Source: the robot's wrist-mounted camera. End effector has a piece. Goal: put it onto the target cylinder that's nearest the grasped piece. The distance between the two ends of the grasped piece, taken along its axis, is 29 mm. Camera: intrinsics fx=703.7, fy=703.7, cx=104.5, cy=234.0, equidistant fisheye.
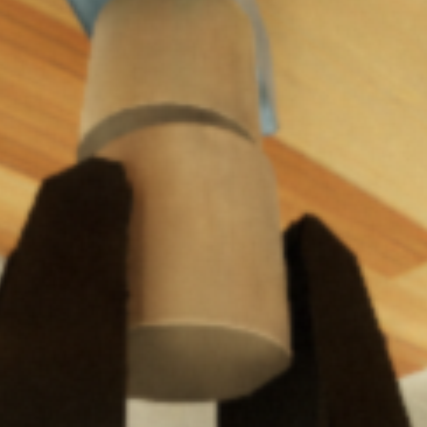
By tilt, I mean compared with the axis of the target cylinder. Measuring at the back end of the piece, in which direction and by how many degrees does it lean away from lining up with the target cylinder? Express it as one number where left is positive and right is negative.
-2°
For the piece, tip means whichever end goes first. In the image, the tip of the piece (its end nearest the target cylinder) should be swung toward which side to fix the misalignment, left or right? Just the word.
right
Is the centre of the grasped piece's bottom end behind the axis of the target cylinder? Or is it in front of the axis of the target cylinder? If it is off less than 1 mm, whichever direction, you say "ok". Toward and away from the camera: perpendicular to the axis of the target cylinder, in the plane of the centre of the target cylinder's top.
ok
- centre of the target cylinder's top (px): [169, 167]
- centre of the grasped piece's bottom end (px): [180, 183]
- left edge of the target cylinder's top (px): [75, 164]
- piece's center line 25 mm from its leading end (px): [181, 339]
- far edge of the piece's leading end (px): [178, 234]
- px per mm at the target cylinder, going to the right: 6.6
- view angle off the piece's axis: 54°
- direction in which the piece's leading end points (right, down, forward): [0.05, -0.85, 0.53]
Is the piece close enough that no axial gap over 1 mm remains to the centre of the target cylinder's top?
no
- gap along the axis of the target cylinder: 3.2 mm
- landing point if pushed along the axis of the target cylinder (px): [181, 166]
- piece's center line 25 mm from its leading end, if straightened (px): [175, 338]
